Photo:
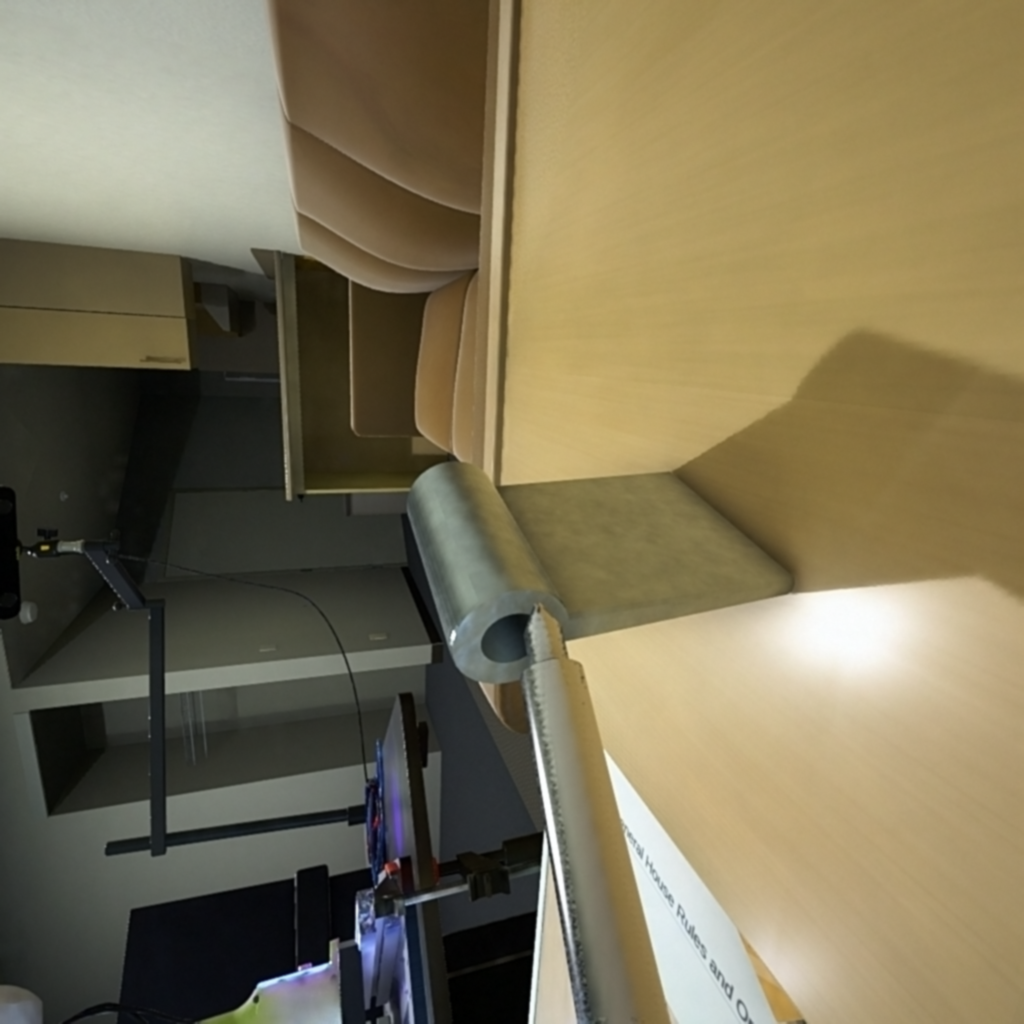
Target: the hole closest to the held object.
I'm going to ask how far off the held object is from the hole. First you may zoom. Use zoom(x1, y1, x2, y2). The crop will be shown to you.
zoom(360, 490, 700, 830)
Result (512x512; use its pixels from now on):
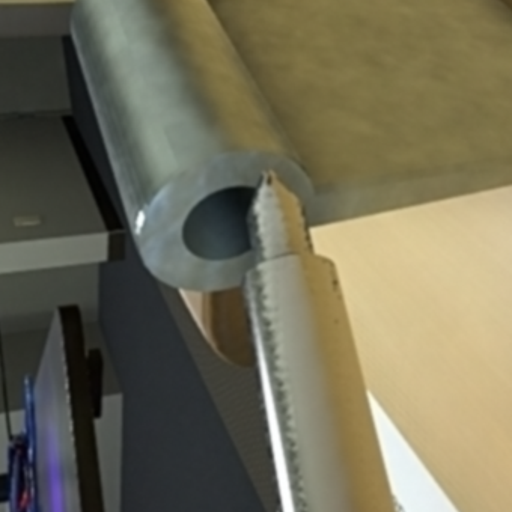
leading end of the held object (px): (267, 172)
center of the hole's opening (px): (229, 224)
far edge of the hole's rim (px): (244, 253)
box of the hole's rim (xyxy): [182, 185, 274, 260]
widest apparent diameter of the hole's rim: 97 px
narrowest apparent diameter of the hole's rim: 68 px
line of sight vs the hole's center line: 46 degrees
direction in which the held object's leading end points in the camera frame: [-0.14, -0.74, 0.66]
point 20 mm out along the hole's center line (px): (292, 367)
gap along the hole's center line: 2.9 mm
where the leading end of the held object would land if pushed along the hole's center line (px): (258, 156)
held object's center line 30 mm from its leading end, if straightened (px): (395, 415)
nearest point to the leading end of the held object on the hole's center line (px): (236, 241)
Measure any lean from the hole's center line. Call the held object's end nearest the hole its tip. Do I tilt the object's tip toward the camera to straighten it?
No.
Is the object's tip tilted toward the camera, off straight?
Yes.
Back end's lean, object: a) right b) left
b
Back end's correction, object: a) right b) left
a
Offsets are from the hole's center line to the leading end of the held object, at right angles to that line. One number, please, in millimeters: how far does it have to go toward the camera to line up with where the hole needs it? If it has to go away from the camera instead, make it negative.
-7.3 mm
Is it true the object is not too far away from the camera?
Yes
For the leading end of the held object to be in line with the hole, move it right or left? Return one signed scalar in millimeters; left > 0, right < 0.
6.1
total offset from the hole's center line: 9.6 mm
